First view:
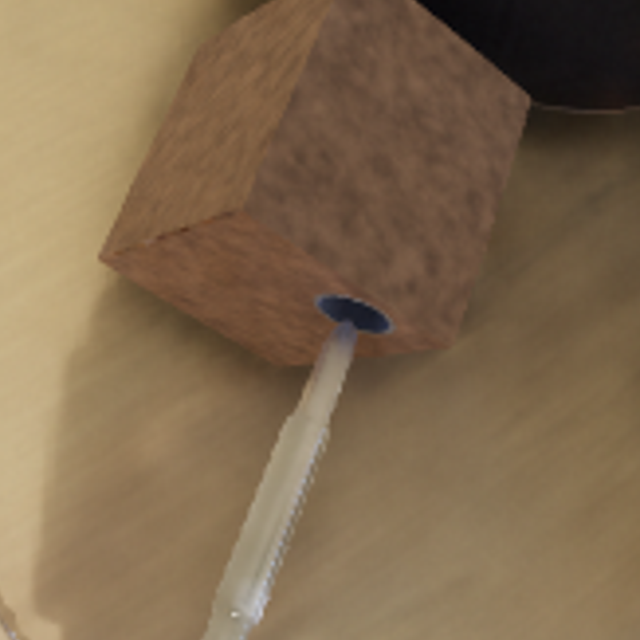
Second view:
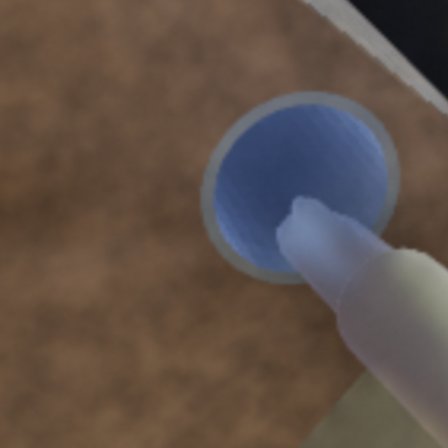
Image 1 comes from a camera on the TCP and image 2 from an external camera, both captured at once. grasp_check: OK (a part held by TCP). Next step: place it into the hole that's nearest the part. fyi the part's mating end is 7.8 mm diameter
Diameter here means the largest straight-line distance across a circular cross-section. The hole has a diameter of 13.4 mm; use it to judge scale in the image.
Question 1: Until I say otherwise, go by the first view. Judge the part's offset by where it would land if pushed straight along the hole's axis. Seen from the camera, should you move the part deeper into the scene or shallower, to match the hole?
Shallower
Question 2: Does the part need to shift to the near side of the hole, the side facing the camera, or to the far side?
near
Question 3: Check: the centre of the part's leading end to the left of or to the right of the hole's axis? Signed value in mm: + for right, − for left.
-0.5
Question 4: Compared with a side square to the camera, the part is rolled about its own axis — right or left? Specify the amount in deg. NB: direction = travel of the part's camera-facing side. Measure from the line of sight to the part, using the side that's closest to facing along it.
Hard to tell from this view: somewhere between 17 degrees right and 59 degrees right. A closer look or another angle would help.
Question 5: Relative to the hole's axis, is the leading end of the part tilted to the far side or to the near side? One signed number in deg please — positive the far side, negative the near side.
8
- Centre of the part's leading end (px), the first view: [349, 320]
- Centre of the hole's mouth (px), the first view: [354, 314]
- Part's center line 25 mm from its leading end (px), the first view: [302, 442]
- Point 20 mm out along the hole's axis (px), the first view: [315, 417]
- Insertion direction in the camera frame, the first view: [0.34, -0.87, 0.35]
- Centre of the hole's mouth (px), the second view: [301, 190]
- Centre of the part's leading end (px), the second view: [294, 215]
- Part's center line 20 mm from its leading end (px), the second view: [385, 298]
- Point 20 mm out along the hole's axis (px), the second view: [388, 310]
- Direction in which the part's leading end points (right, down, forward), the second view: [-0.30, -0.41, 0.86]
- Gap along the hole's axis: 0.7 mm
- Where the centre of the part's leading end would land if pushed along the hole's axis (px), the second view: [292, 211]
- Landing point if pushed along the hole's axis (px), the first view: [350, 316]
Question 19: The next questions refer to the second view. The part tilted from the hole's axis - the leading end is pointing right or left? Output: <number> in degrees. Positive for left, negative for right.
1
